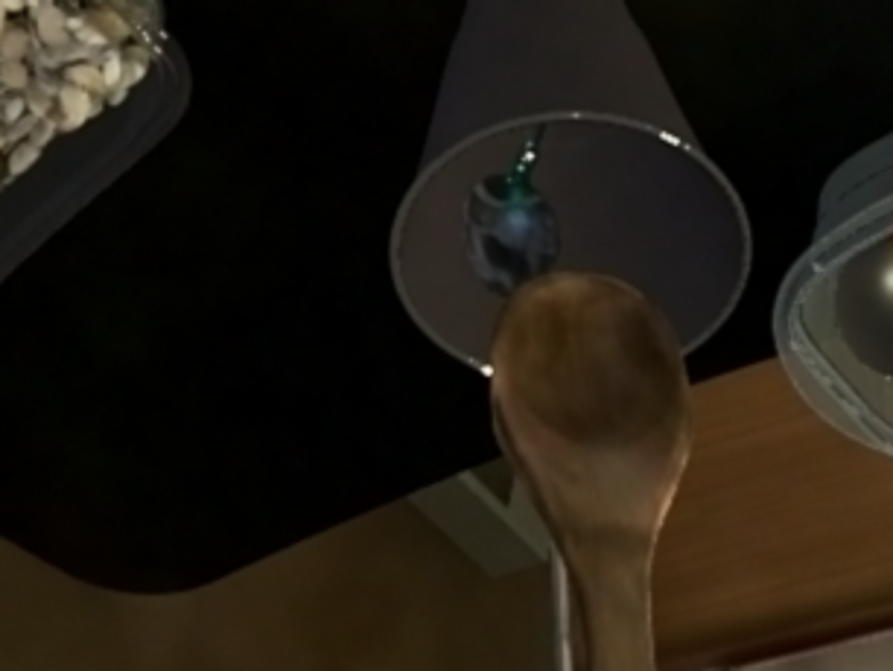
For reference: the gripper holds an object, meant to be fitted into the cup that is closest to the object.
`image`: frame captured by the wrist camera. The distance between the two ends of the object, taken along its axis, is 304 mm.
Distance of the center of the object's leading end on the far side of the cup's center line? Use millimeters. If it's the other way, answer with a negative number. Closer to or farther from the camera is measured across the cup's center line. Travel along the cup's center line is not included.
-4.4
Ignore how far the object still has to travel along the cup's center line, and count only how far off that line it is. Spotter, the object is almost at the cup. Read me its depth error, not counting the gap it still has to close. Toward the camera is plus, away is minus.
+4.4 mm
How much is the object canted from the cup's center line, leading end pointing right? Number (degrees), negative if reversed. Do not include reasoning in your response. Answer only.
-1
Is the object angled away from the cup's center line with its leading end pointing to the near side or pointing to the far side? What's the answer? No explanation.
far side
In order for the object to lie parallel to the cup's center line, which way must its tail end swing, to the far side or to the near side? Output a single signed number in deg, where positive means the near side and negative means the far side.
-2
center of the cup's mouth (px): (572, 265)
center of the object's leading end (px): (577, 280)
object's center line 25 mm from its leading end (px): (585, 340)
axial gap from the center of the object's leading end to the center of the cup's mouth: 12.3 mm
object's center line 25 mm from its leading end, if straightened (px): (584, 343)
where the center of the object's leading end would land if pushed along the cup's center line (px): (574, 253)
